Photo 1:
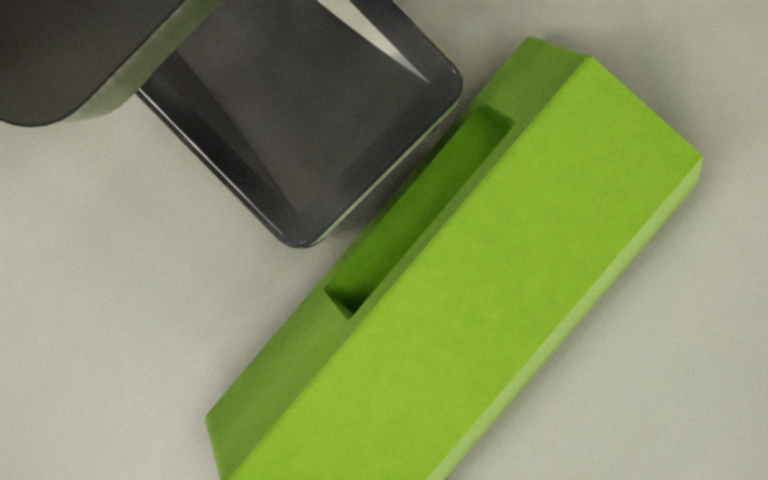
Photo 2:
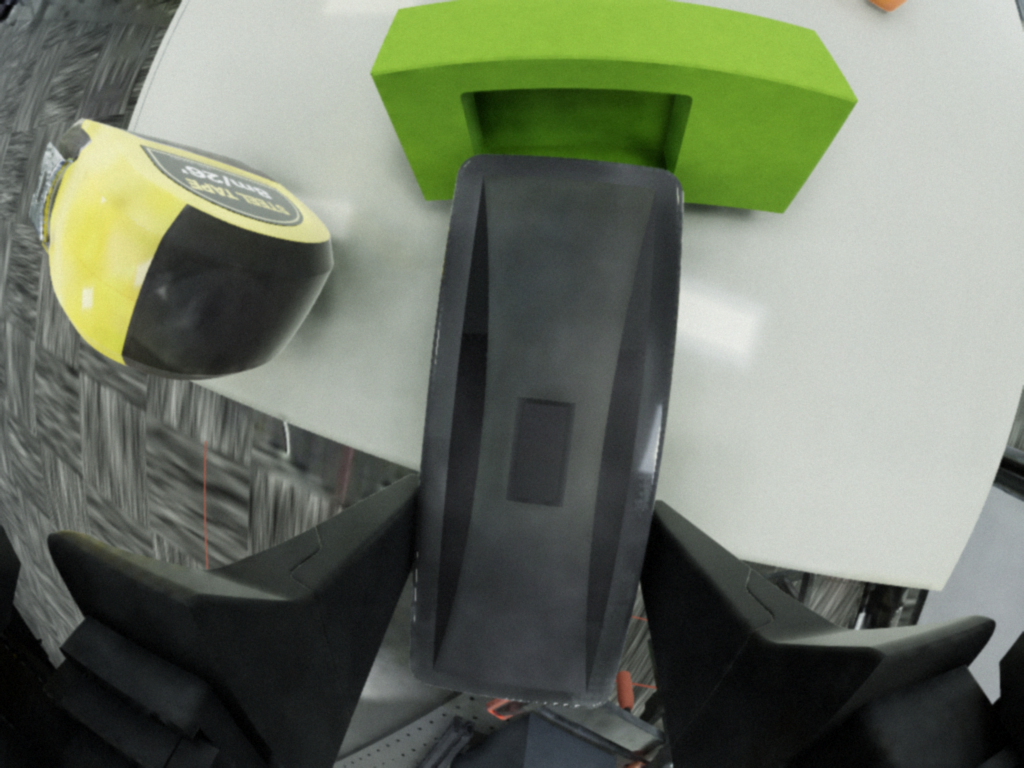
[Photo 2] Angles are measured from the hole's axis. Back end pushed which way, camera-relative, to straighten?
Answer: Toward the camera.

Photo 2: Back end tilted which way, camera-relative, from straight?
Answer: Away from the camera.

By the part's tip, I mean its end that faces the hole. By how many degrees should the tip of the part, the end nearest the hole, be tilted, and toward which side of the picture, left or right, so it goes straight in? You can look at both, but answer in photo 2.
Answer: 6° to the left

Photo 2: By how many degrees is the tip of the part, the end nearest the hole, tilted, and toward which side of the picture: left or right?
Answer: 6° to the right

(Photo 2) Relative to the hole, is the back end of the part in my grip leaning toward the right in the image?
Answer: No

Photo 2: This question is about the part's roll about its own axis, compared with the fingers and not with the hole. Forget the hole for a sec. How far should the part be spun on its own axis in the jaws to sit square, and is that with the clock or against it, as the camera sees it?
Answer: 5 degrees with the clock

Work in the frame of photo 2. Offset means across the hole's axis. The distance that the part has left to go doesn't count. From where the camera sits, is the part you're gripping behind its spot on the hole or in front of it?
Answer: Behind

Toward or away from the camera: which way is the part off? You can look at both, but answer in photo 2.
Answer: Away from the camera

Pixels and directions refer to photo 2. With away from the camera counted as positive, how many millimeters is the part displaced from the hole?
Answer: 9 mm

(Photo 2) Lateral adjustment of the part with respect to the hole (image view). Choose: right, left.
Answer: Right

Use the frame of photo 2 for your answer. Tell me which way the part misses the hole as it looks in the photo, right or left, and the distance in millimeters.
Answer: Left, 1 millimeter
